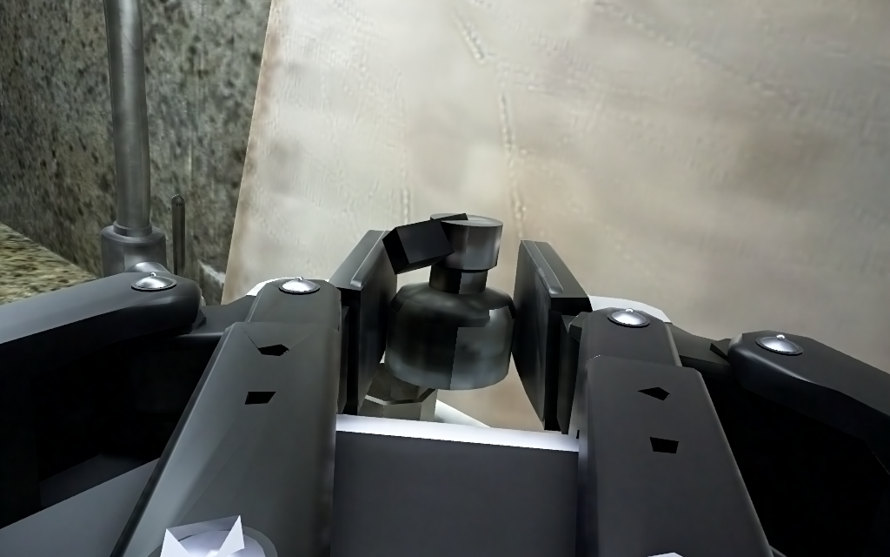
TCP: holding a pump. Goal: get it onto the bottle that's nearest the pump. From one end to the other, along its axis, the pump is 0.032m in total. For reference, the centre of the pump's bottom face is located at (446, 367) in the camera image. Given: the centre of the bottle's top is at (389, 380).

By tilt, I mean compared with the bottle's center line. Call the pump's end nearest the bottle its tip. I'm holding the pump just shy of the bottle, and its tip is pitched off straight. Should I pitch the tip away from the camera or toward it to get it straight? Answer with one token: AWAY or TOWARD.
AWAY

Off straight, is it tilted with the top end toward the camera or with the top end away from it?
Top away

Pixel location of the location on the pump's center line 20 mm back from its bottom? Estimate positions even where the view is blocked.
(459, 271)

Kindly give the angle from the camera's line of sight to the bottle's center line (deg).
62.1°

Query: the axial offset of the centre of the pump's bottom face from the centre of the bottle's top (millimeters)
4.5 mm

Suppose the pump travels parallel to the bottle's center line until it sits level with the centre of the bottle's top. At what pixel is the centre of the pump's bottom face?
(443, 386)

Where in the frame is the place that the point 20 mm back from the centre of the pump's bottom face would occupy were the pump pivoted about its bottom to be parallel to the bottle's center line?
(459, 273)
